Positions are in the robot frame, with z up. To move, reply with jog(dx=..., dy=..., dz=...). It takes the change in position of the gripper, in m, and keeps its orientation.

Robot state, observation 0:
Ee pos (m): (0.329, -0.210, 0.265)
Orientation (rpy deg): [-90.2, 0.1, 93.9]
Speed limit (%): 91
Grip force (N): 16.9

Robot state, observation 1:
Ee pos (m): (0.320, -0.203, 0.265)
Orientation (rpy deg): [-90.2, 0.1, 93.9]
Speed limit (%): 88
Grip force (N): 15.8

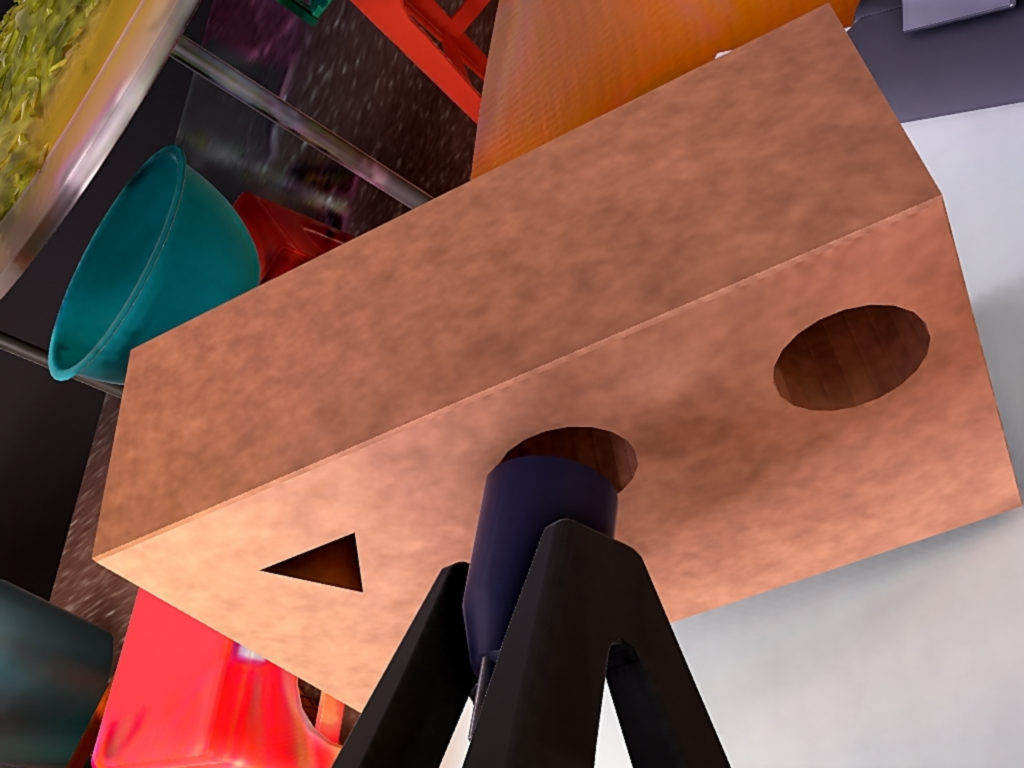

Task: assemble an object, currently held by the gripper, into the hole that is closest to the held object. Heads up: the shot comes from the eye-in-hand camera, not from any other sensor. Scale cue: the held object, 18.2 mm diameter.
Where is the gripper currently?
(0.320, -0.203, 0.265)
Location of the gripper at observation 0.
(0.329, -0.210, 0.265)
